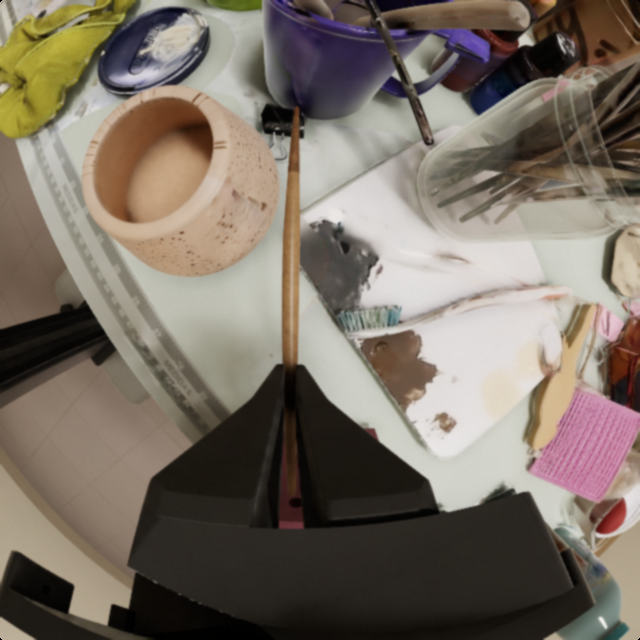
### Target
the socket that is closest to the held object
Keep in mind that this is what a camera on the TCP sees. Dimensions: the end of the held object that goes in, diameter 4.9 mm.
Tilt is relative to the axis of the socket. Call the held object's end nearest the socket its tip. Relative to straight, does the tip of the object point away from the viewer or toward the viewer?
toward

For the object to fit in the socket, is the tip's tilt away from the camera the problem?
No

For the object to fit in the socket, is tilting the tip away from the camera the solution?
Yes

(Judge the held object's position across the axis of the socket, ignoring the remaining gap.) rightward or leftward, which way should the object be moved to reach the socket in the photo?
rightward
